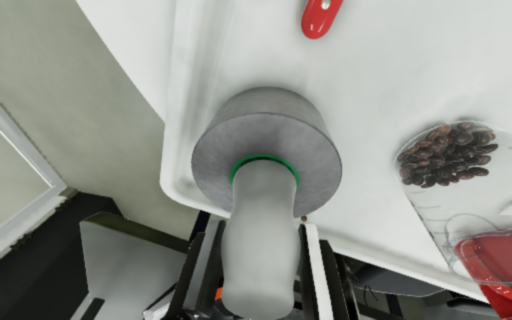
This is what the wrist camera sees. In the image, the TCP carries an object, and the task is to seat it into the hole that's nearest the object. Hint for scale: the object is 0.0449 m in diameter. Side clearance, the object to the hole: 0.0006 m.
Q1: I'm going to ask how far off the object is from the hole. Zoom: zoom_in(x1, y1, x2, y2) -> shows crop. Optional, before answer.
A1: zoom_in(130, 80, 370, 320)
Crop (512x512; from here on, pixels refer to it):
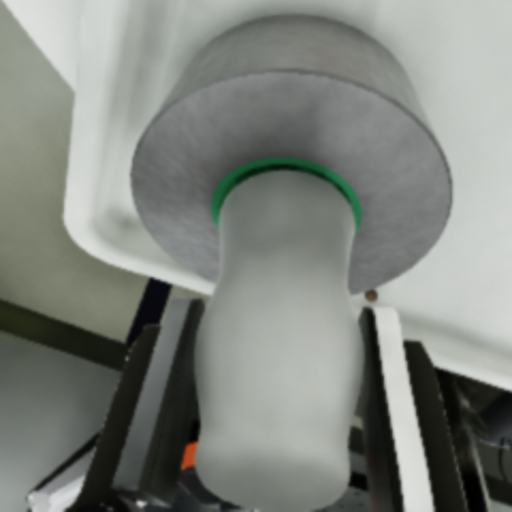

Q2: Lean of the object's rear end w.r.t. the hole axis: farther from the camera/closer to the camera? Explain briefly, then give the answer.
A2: If it were straight, the object would be seen about 48° from end-on
It's seen about 41° from end-on
Its rear end leans 48 - 41 = 7° closer to the camera, so its leading end points farther from the camera
Answer: closer

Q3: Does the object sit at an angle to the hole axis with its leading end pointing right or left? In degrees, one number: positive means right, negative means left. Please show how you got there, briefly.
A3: Leading end at (286, 226)
50 mm back along its center line: (276, 376)
If it were straight, that would be at (272, 389)
The difference has a component of 2.8 px right
At about 4.47 px/mm, that's 2.8 / 4.47 = 0.6 mm
Its rear end leans asin(0.6 / 50) = 1° that way, so its leading end points left
Answer: -1

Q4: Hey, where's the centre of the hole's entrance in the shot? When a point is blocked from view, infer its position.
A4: (284, 217)

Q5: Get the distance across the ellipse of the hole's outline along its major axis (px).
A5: 135 px

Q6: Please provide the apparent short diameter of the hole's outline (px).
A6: 94 px

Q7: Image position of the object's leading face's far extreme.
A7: (282, 273)

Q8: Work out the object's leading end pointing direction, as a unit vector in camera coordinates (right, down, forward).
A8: [0.08, -0.53, 0.85]

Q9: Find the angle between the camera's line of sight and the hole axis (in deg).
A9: 47°

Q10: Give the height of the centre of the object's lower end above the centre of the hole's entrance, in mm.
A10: 3.9 mm

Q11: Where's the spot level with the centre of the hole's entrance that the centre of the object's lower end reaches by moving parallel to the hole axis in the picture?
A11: (286, 217)

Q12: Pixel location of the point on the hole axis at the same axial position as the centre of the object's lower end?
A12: (284, 225)

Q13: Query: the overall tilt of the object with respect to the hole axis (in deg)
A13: 8°
